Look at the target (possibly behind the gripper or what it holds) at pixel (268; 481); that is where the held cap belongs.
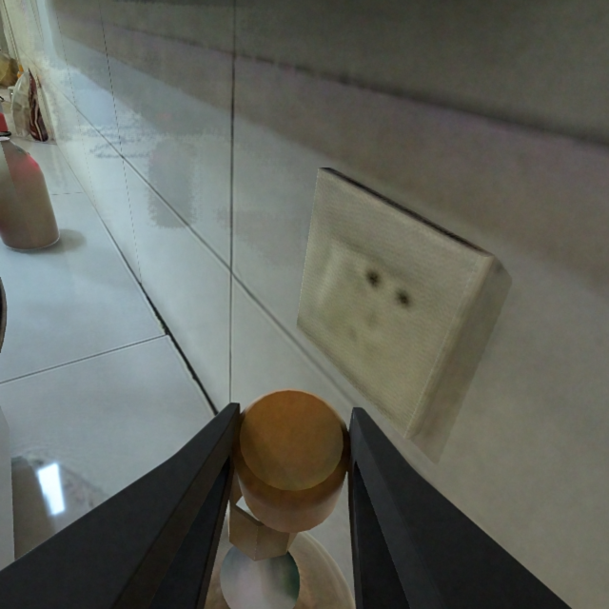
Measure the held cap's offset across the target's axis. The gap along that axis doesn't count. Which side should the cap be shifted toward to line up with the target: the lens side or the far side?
the lens side
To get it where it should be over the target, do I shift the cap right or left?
left
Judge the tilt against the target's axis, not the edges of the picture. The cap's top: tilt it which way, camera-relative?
Away from the camera.
